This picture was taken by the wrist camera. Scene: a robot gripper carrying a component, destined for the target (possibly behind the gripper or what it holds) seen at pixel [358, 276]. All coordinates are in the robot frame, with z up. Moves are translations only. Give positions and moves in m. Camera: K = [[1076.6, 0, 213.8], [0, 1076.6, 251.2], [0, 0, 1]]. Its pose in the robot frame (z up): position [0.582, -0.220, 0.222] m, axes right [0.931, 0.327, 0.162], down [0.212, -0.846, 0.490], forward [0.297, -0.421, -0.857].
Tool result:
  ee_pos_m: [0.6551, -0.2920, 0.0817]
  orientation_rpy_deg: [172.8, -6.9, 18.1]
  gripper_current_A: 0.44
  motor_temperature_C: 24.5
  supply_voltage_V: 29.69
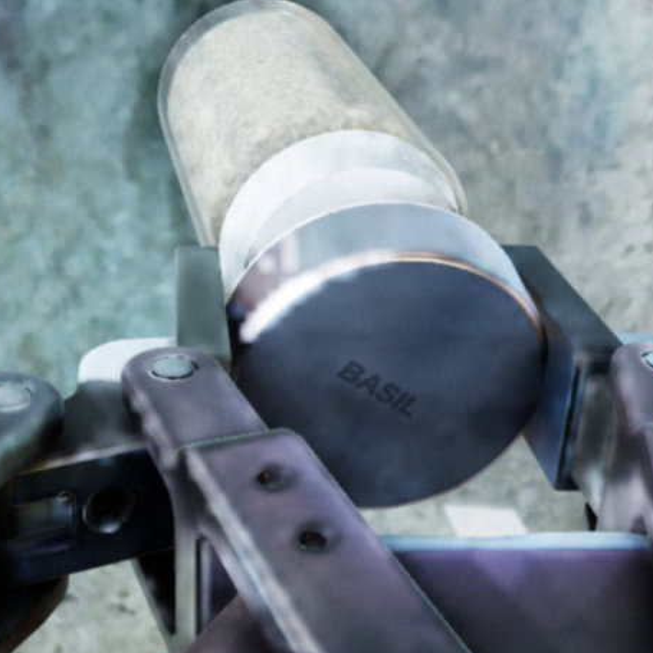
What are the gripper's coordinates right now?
[0.6551, -0.2920, 0.0817]
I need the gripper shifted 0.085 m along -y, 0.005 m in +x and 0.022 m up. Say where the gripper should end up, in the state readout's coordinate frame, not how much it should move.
[0.6601, -0.3770, 0.1037]
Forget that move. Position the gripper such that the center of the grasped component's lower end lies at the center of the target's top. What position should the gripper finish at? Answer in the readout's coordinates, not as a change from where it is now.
[0.6570, -0.2906, 0.0671]
